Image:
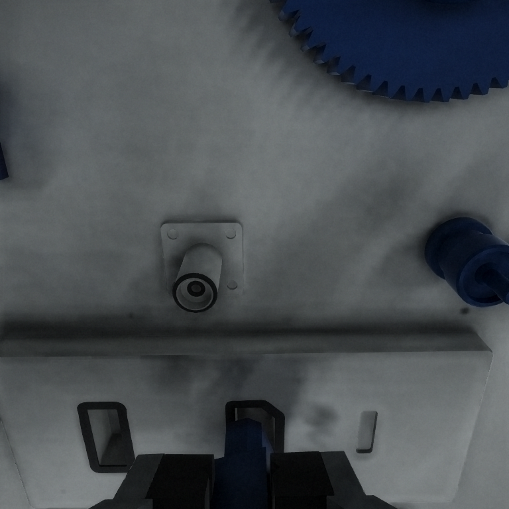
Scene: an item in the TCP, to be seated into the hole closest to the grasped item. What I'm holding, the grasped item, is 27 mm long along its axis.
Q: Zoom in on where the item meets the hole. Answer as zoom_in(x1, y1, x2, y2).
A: zoom_in(170, 349, 330, 509)
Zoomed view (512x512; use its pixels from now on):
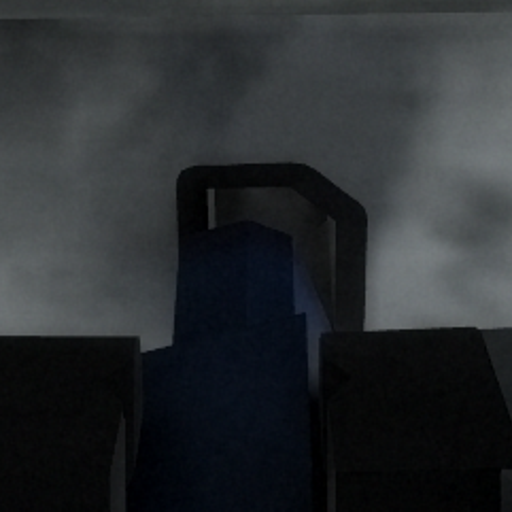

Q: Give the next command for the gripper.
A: It's lined up and straight, so guide it straight in.

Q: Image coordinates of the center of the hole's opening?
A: (272,278)

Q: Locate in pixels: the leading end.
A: (267,306)

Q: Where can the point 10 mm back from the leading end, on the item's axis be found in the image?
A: (269,426)

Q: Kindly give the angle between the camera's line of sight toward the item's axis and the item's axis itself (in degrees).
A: 49

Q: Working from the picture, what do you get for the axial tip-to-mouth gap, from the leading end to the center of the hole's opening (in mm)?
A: 2.2

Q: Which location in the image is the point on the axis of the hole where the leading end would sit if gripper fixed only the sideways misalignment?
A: (272,302)

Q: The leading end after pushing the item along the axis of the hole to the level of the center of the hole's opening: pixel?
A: (267,282)
